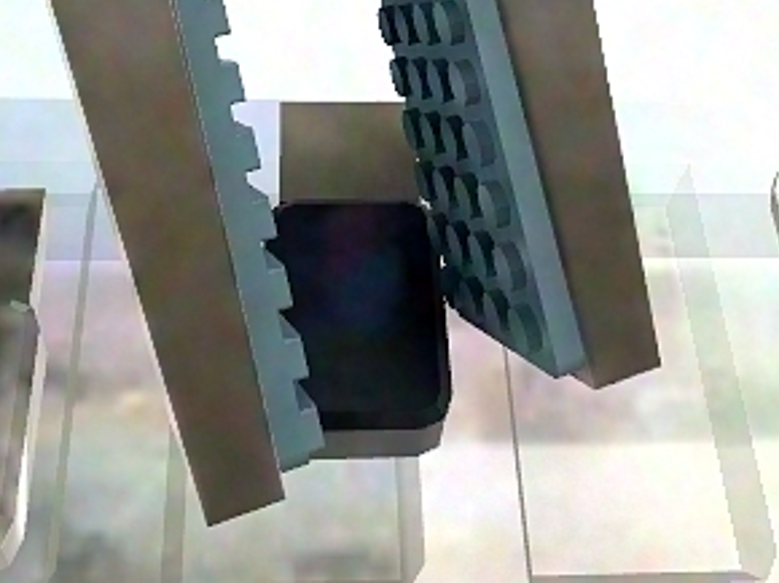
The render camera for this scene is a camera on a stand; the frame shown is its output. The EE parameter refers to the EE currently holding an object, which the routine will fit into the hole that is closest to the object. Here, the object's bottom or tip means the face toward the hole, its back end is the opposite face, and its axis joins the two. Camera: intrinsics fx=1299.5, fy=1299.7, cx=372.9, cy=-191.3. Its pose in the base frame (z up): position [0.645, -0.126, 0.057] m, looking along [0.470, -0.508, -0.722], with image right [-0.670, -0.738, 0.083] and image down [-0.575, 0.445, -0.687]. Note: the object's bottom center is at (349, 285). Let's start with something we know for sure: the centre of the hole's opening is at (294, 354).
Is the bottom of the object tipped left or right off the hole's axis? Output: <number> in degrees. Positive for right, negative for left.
2
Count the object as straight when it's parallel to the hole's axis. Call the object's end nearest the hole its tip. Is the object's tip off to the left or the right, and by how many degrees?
The right, 2°
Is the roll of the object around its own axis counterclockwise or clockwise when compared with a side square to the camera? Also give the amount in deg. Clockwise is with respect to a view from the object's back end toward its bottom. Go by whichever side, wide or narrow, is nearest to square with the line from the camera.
7° counterclockwise
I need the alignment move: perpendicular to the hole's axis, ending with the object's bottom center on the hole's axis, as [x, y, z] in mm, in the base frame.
[-1.2, 6.9, 0.0]
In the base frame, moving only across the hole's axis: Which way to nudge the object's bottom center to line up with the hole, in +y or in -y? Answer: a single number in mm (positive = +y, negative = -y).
7
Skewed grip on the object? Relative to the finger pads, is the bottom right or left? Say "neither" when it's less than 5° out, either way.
neither
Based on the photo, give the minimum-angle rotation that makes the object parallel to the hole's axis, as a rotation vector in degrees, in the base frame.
[-1, -4, 0]
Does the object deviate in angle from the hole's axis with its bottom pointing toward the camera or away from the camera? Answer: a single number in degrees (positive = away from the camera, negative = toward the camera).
-4
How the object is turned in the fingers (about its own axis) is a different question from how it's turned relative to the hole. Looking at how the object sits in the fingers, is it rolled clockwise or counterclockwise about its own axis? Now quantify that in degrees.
17° clockwise
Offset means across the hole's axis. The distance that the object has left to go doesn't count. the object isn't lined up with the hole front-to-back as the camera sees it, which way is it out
back, away from the camera
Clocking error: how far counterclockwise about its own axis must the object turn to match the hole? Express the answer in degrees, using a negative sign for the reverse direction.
0
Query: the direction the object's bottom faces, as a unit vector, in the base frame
[-0.07, 0.03, -1.00]
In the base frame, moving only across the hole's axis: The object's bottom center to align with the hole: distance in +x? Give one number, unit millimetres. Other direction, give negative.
-1
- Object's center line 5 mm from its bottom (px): (351, 255)
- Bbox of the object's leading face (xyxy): [261, 137, 444, 465]
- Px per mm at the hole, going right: 12.1
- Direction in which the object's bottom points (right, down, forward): [-0.06, 0.73, 0.68]
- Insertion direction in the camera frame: [-0.08, 0.69, 0.72]
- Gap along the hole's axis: 1 mm
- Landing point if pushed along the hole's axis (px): (348, 290)
